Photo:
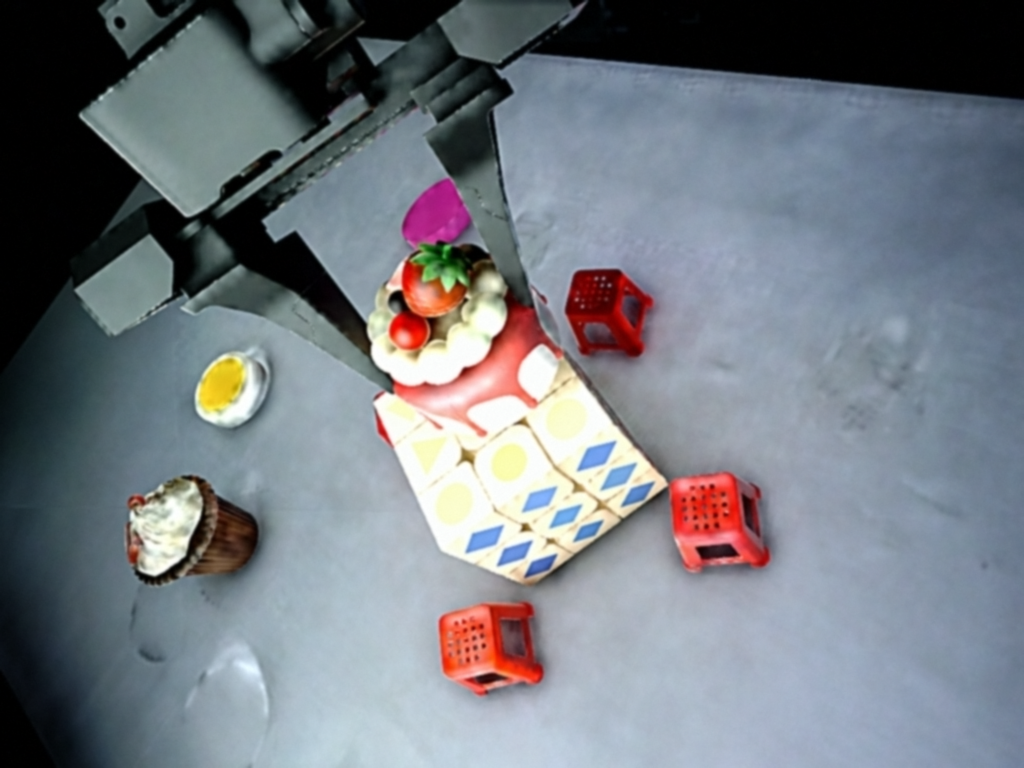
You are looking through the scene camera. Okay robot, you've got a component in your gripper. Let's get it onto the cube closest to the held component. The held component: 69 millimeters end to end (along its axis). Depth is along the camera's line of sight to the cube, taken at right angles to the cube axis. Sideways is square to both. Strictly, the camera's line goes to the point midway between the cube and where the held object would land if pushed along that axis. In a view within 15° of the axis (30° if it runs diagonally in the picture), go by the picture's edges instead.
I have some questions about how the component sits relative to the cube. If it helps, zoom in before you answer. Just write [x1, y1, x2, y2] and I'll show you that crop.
[340, 80, 870, 610]
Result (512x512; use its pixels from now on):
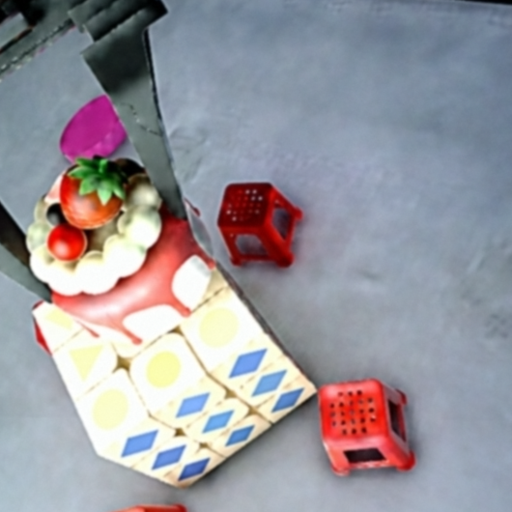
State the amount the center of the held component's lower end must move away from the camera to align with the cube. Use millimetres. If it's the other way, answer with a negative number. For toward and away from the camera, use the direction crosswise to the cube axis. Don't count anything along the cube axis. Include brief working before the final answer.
Leading end at (142, 269), cube at (135, 320)
Gap along the axis ≈ 23.3 mm
Pushed straight on, it lands at (166, 291)
Its miss has a component of 4.8 px towards the camera
Scale that way ≈ 1.76 px/mm
Offset = 4.8 / 1.76 = 2.7 mm
Answer: 2.7
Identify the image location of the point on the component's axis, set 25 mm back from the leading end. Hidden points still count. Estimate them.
(112, 242)
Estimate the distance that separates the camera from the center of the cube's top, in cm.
31.2 cm
